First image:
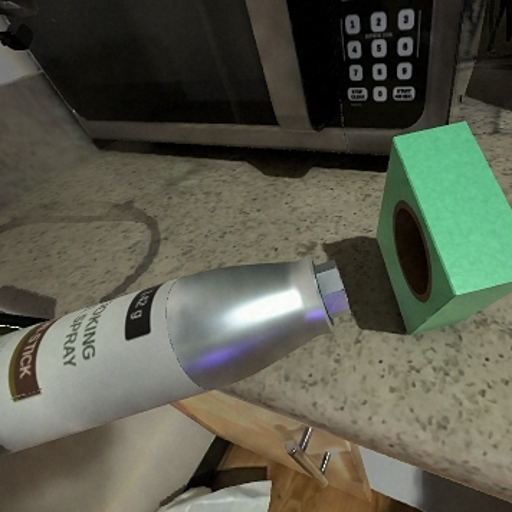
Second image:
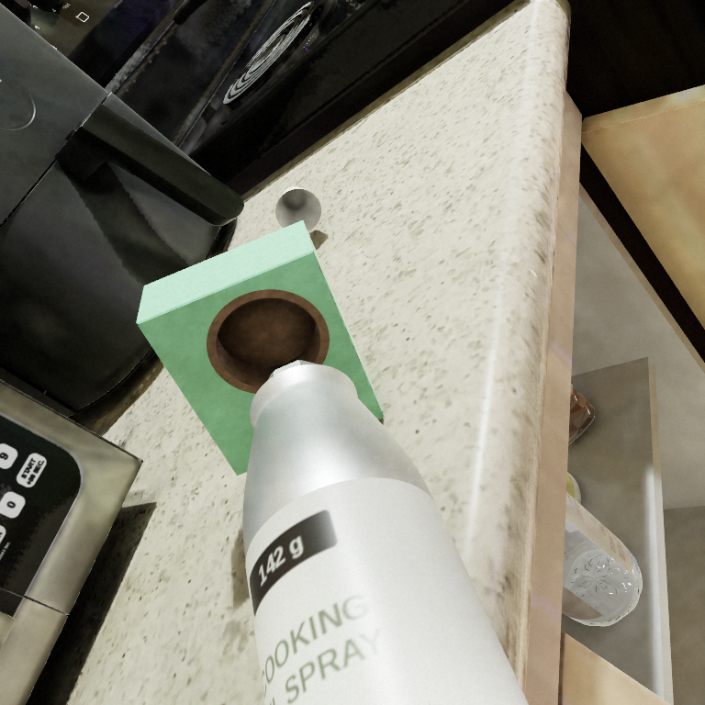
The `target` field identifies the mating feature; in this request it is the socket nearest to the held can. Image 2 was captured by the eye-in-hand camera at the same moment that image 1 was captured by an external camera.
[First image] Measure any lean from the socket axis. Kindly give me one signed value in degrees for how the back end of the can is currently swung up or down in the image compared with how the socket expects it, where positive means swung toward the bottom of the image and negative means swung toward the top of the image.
+4°

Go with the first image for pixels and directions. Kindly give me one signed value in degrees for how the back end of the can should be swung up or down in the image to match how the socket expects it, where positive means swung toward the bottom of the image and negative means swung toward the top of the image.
-4°

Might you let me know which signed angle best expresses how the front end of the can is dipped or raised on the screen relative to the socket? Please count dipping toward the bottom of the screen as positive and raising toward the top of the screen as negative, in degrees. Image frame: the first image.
-4°

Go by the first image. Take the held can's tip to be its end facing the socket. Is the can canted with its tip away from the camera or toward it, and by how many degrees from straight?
Tip toward the camera, 4°

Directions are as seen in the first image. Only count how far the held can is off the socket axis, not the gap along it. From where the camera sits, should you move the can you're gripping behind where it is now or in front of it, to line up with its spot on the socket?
Behind

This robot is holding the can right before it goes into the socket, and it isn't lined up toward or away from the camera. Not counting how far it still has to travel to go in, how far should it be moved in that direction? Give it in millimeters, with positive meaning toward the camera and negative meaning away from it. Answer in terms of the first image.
-1.5 mm

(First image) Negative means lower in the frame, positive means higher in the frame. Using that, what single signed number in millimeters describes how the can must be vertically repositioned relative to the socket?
+7.7 mm

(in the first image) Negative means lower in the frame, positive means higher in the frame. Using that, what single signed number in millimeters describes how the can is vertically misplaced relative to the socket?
-7.7 mm
